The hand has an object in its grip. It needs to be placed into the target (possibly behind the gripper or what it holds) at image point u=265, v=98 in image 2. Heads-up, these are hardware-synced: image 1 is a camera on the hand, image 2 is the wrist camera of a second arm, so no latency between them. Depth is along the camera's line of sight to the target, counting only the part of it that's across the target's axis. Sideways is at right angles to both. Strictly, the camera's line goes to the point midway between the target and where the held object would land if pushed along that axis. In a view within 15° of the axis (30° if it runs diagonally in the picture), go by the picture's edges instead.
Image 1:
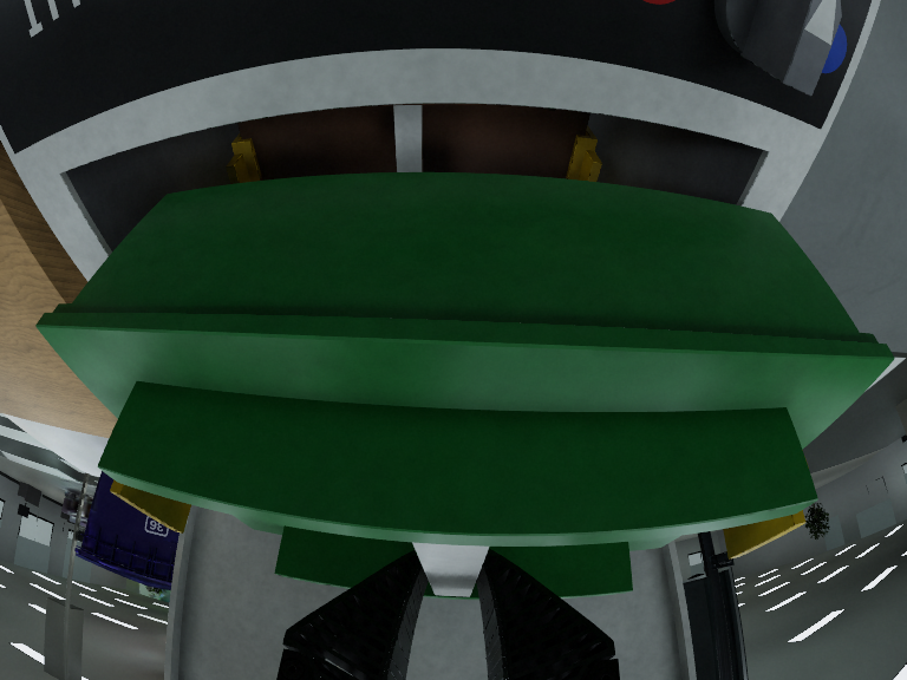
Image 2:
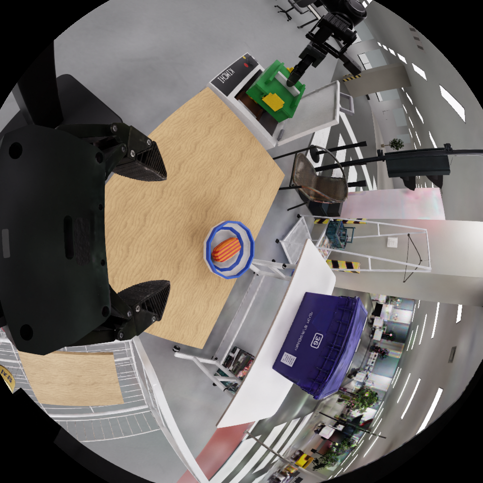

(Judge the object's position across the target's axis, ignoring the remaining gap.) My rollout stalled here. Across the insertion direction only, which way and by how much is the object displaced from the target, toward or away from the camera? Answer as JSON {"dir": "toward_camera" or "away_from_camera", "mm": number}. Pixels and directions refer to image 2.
{"dir": "away_from_camera", "mm": 22}
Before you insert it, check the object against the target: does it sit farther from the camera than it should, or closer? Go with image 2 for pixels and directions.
Farther
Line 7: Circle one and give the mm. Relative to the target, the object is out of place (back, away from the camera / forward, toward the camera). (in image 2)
Back, away from the camera, 22 mm
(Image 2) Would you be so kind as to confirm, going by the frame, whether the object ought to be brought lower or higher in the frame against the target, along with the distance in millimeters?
Lower, 6 mm
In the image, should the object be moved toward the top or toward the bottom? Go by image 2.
Bottom
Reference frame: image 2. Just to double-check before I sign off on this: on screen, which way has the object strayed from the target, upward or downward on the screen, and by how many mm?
Upward, 6 mm
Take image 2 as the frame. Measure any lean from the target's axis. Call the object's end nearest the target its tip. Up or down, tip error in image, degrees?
Down 4°
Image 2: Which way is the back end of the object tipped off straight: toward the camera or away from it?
The back end is tipped toward the camera.
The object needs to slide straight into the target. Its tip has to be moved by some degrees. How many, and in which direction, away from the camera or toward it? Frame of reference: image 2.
7 degrees, toward the camera.
